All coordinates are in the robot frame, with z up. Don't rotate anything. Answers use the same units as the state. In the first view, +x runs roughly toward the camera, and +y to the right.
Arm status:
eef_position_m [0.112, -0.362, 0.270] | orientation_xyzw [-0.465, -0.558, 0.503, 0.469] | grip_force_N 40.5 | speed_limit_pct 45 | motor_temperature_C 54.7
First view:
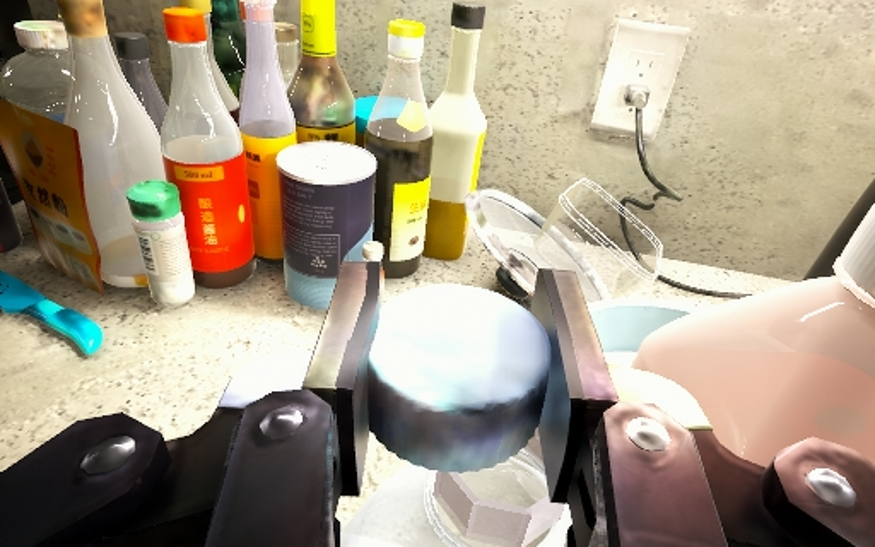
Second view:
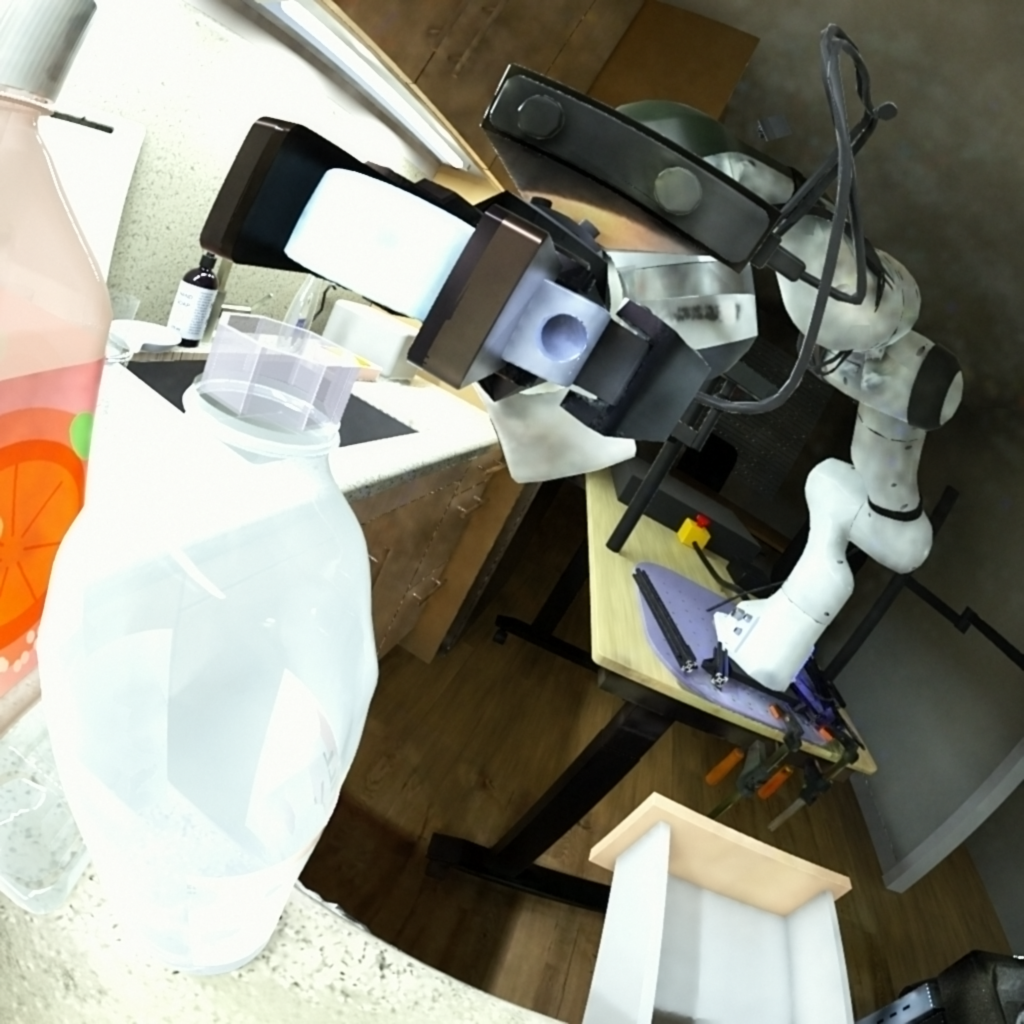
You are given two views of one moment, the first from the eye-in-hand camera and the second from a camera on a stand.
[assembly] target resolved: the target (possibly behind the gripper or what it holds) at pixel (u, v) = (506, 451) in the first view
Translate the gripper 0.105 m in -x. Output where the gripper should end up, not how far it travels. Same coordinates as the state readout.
[0.007, -0.362, 0.270]
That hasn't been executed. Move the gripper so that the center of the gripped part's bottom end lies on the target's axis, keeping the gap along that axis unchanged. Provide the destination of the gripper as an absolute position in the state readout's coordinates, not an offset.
[0.111, -0.350, 0.270]
